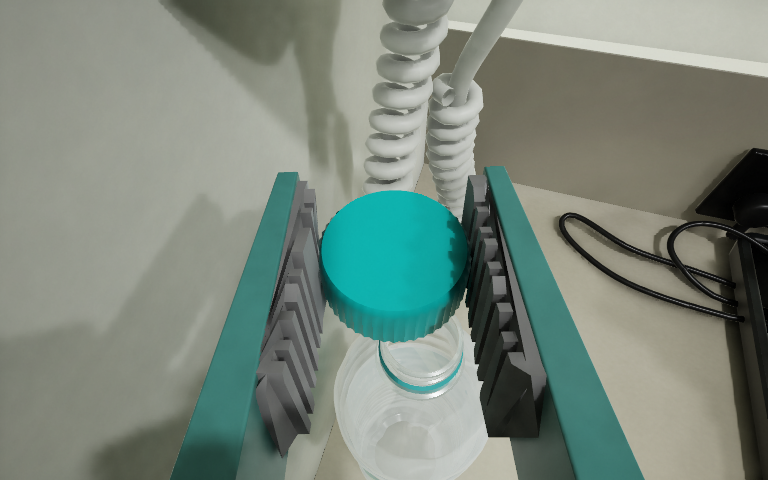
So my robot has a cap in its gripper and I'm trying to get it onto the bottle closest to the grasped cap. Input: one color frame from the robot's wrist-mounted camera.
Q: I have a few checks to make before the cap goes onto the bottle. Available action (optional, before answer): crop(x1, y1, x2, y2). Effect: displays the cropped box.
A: crop(230, 120, 590, 480)
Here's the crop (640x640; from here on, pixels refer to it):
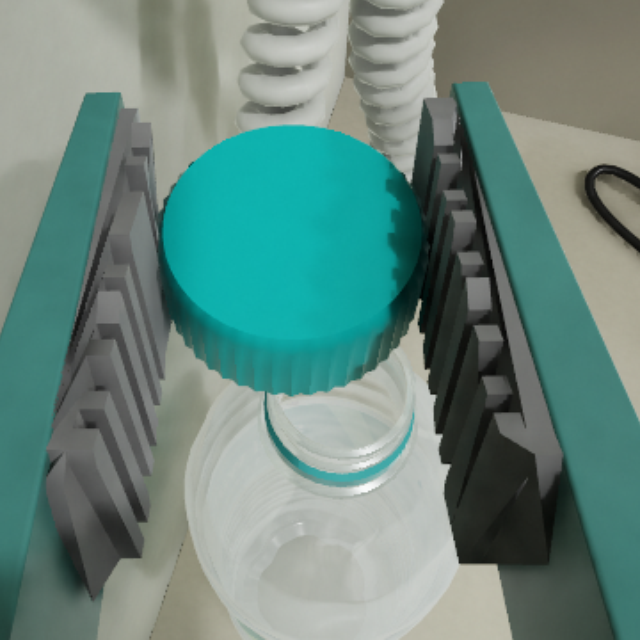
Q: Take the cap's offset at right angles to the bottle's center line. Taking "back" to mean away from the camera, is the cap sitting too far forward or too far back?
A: too far forward
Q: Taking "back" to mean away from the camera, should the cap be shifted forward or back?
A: back
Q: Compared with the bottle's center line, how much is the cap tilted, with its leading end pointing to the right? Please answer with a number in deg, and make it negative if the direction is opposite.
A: 0
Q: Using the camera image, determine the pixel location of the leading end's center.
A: [291, 275]
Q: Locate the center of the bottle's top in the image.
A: [341, 382]
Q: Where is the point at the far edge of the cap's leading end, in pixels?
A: [301, 175]
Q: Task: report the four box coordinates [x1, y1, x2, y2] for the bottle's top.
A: [266, 315, 417, 458]
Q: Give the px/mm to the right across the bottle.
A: 5.4
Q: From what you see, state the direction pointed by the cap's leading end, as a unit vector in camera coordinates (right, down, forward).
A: [0.02, 0.57, 0.82]
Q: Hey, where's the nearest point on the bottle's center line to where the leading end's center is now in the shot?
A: [362, 234]
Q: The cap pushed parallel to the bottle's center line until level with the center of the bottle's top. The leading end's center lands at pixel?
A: [292, 414]
